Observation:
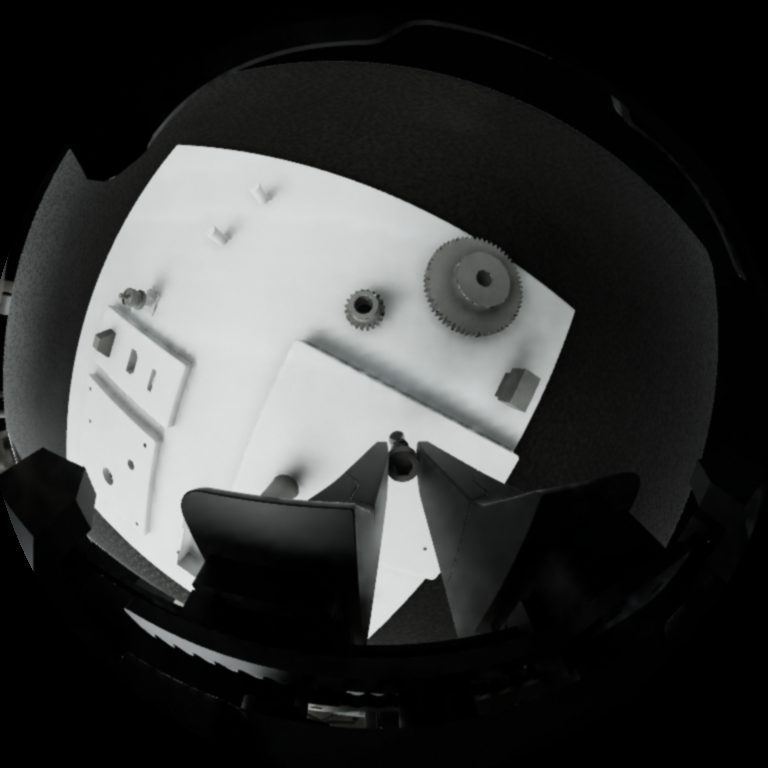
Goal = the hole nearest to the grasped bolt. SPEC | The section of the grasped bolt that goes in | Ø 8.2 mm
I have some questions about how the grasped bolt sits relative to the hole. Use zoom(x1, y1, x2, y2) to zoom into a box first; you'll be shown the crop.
zoom(350, 400, 450, 500)
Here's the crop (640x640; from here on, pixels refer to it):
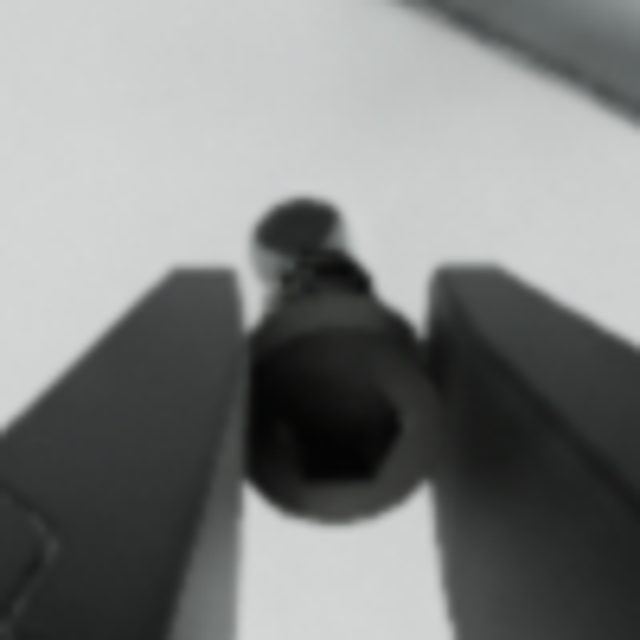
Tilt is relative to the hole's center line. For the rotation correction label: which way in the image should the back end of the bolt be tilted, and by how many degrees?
Right, 2°
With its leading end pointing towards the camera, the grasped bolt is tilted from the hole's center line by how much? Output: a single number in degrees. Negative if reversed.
-2
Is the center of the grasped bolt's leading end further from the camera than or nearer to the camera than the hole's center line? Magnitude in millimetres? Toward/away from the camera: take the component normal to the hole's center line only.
1.9 mm nearer
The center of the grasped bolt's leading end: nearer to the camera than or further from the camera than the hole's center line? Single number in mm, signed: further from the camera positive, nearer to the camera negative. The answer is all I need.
-1.9
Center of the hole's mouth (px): [303, 249]
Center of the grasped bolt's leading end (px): [319, 298]
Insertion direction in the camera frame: [-0.03, -0.07, 1.00]
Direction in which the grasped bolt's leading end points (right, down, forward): [0.02, -0.05, 1.00]
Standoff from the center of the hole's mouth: 20.3 mm
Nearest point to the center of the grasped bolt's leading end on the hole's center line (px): [326, 321]
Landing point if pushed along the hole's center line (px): [298, 229]
